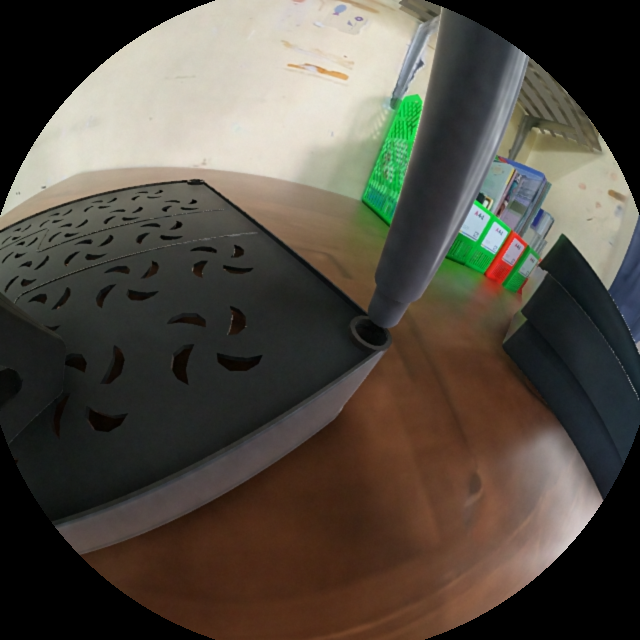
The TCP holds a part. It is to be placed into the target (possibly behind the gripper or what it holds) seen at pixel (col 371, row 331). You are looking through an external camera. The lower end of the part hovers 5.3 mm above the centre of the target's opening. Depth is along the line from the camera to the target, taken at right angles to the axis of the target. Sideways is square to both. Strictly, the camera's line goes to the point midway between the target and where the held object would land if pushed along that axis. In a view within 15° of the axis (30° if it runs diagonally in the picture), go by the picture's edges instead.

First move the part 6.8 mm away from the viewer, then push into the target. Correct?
No. That move goes the wrong way. Swing the part's top 3° to the right and 22° away from the viewer, pivoting on its leading end. Shift the part 6.8 mm toward the viewer. Then push it straight in.
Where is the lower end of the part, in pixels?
(384, 312)
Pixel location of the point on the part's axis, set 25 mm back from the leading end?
(407, 265)
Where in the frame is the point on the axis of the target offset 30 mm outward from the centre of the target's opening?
(414, 260)
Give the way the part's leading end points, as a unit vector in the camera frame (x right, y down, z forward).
[-0.04, 0.51, 0.86]
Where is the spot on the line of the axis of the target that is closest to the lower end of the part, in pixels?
(378, 321)
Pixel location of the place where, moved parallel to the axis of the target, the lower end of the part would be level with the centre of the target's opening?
(377, 323)
